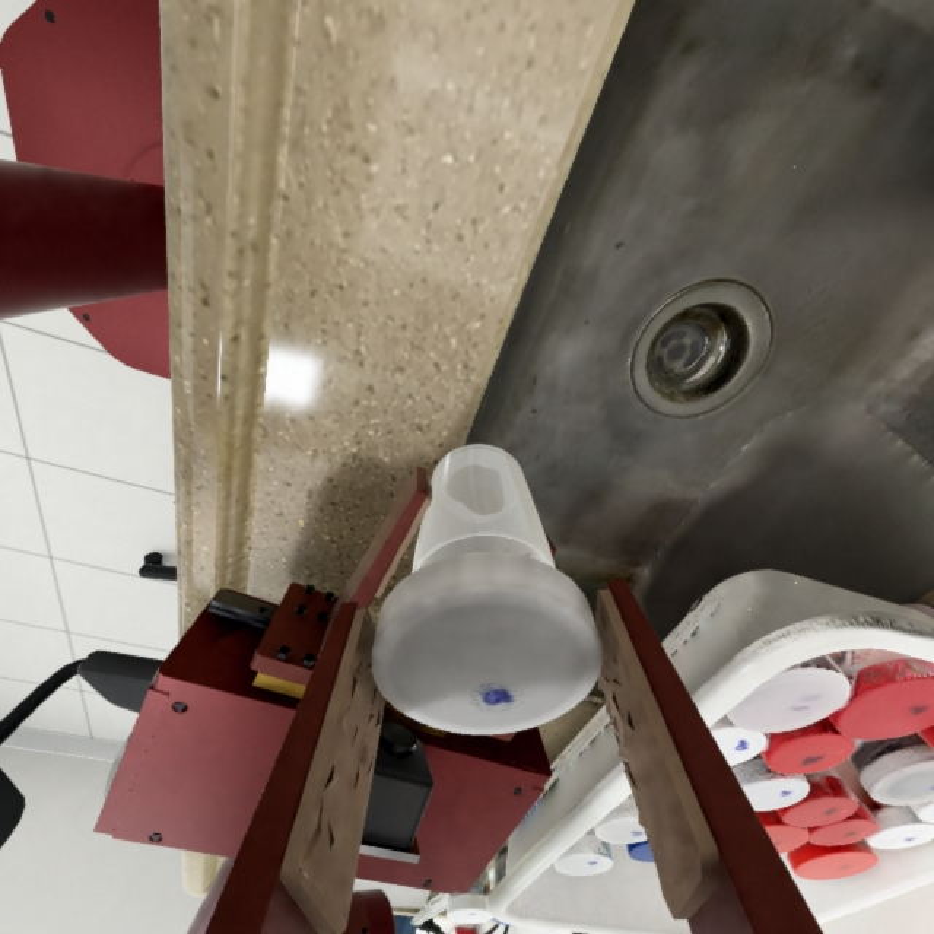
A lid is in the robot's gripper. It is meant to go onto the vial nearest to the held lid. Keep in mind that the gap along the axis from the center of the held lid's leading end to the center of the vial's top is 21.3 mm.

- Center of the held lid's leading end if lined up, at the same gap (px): (488, 666)
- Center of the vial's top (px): (484, 591)
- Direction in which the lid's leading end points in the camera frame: [-0.01, -0.48, 0.88]
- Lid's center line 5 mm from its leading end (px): (486, 653)
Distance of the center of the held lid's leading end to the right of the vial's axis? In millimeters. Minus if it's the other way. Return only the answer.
-0.4
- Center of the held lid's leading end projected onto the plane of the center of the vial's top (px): (480, 559)
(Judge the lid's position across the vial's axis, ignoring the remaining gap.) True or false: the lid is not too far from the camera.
True
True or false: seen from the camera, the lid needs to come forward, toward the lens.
False
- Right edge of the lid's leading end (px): (591, 626)
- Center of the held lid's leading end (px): (484, 632)
